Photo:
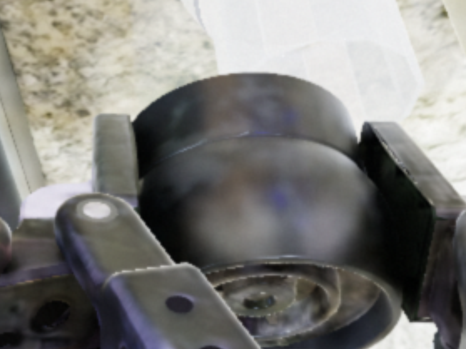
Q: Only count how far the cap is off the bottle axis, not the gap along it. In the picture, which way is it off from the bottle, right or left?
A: left
